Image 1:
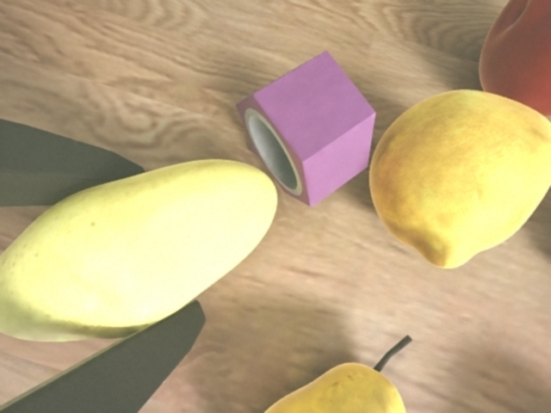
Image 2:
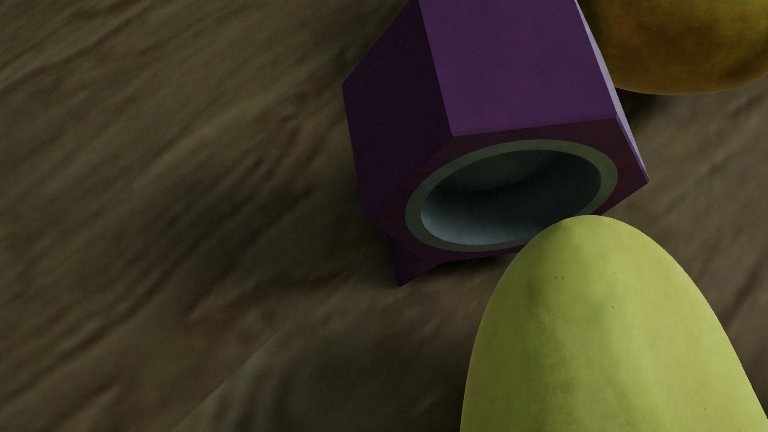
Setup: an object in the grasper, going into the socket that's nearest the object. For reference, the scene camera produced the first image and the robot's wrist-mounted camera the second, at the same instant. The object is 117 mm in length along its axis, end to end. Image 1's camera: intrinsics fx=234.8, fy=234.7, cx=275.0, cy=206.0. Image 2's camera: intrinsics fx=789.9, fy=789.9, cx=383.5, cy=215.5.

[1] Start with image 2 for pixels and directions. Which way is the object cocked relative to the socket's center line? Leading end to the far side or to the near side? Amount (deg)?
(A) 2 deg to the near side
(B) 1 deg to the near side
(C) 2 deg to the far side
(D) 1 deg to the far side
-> A

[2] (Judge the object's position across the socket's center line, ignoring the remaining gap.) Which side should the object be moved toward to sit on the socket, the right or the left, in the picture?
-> left

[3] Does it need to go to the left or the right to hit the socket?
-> left

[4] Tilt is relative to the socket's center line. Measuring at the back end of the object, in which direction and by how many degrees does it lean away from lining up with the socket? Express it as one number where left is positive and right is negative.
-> +12°

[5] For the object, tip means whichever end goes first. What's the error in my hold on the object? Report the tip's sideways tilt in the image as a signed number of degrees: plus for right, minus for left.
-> 12°
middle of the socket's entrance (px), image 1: (272, 154)
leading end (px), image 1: (274, 185)
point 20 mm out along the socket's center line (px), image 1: (235, 179)
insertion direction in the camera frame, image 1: [0.81, -0.57, 0.16]
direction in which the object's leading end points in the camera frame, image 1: [0.90, -0.42, 0.04]
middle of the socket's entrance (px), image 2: (510, 200)
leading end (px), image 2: (585, 220)
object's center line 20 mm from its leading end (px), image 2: (594, 321)
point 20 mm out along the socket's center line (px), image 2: (535, 291)
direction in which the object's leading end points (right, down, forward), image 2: [0.03, -0.92, 0.40]
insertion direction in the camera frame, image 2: [-0.16, -0.86, 0.48]
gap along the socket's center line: 8.2 mm
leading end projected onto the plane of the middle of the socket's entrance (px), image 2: (573, 184)
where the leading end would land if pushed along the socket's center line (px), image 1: (289, 174)

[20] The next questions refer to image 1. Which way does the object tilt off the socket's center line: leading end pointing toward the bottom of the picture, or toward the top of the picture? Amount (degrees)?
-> 9 deg down
